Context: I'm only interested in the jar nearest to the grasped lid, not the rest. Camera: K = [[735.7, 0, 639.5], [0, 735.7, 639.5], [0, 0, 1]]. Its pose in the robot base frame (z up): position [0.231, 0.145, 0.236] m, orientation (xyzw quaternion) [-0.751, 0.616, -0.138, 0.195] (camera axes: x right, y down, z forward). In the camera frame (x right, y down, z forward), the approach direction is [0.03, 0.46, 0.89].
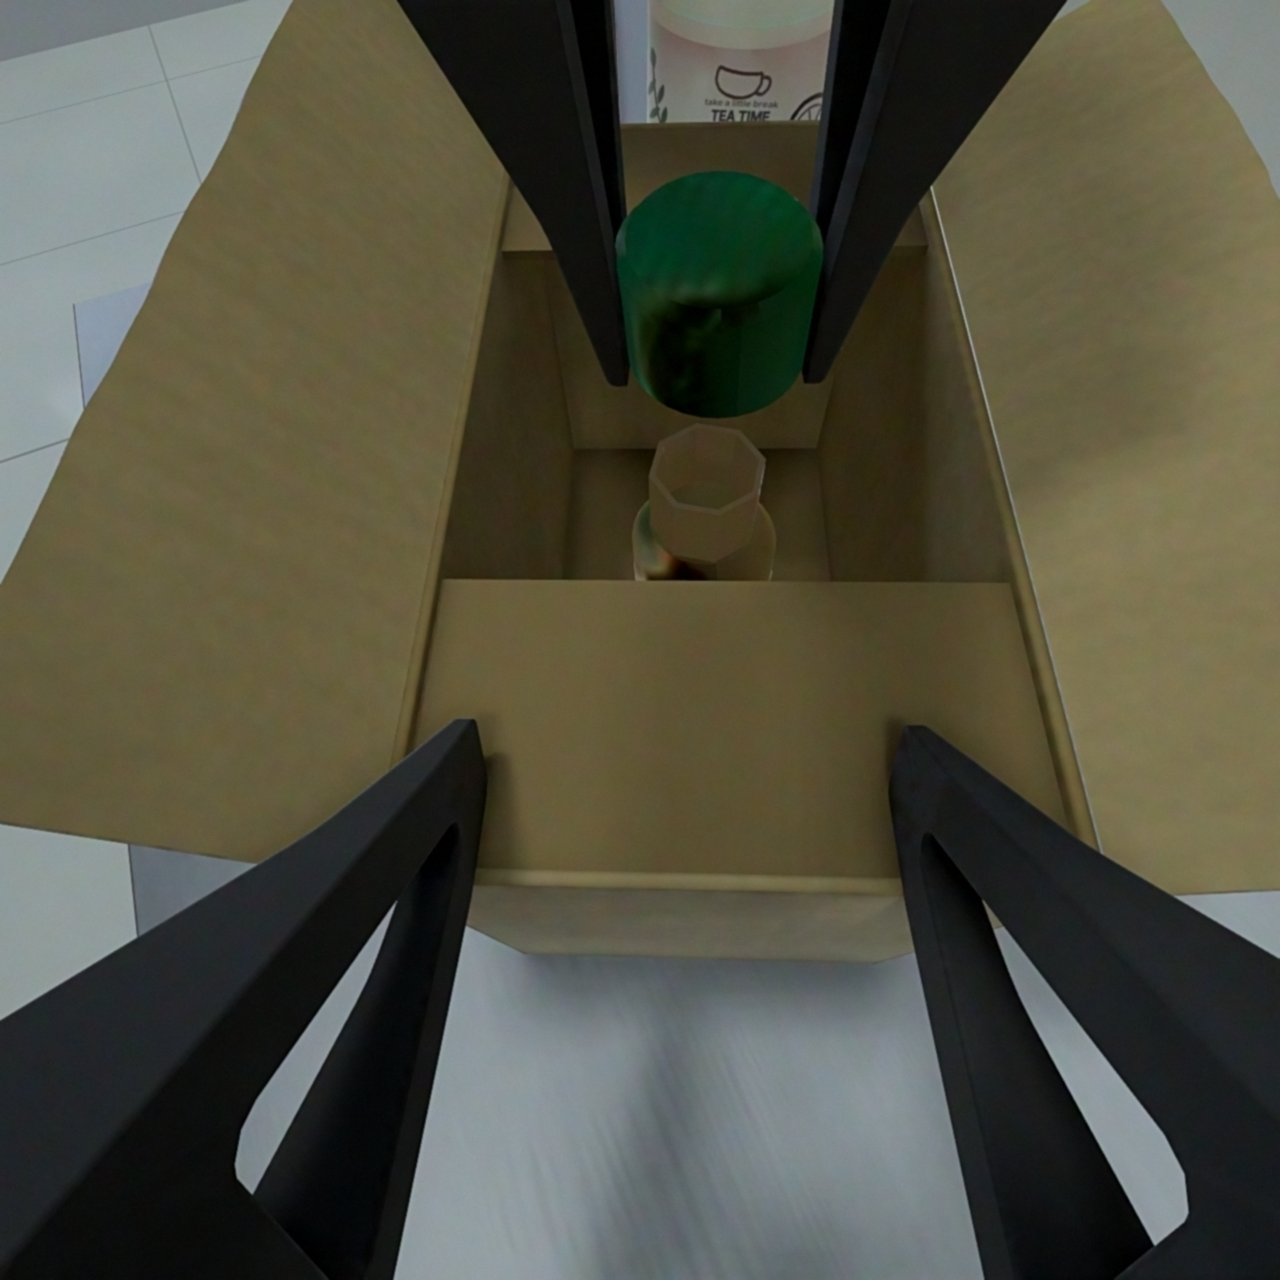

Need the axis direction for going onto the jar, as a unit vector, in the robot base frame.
[0.00, 0.00, -1.00]
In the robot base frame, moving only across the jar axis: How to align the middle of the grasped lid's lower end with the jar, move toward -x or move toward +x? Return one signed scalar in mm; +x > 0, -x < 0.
4
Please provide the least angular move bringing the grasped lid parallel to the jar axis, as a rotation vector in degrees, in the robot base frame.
[0, 8, 0]
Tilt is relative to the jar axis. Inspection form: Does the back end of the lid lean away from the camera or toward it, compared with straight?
The back end leans 8° toward the camera.
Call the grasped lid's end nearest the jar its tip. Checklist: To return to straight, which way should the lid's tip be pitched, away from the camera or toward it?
The tip should be pitched 8° toward the camera.
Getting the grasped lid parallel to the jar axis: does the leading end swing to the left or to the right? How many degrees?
Left, 1°
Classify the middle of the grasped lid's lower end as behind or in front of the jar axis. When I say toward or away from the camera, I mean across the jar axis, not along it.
In front
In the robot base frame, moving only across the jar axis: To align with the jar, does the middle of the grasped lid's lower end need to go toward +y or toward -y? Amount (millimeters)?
0 mm
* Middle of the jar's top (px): [707, 467]
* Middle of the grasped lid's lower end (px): [715, 346]
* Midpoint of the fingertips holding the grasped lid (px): [714, 368]
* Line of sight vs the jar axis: 41°
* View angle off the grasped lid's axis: 42°
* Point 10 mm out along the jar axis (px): [709, 435]
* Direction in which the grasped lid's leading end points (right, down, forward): [0.06, 0.34, 0.94]
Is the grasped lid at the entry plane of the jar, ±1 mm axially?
No
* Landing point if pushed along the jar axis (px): [706, 480]
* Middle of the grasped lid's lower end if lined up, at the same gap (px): [717, 331]
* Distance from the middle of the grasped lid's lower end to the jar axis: 4 mm
